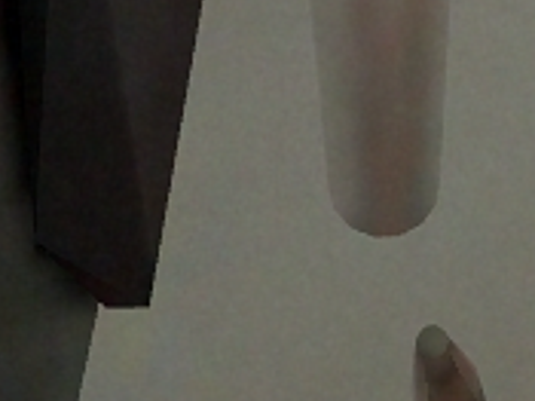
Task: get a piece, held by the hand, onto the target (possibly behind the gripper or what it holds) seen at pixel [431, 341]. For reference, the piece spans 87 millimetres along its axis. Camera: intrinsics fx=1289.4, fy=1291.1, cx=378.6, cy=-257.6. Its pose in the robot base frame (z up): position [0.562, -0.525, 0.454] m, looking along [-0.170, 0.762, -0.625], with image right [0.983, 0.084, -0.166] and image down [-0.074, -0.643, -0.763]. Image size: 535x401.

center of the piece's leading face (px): (384, 181)
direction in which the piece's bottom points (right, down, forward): [0.01, 0.67, 0.74]
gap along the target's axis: 28 mm
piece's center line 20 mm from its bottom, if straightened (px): (350, 69)
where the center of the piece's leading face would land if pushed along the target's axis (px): (421, 308)
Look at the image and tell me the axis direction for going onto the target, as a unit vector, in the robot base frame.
[0.00, 0.00, -1.00]
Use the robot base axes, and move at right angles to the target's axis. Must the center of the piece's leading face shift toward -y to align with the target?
yes
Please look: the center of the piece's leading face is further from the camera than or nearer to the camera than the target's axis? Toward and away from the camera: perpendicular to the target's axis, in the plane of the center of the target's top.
further
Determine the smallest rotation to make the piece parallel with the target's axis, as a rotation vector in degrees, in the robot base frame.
[-8, -10, 0]
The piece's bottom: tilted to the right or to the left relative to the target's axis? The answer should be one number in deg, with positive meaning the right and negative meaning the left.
-6.3
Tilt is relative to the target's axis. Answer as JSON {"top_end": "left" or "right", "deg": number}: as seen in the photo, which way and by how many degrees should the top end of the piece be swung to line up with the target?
{"top_end": "left", "deg": 6.3}
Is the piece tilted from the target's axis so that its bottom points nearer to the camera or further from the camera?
further
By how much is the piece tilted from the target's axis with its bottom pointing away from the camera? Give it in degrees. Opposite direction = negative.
10.8
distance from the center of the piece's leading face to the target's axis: 4 mm
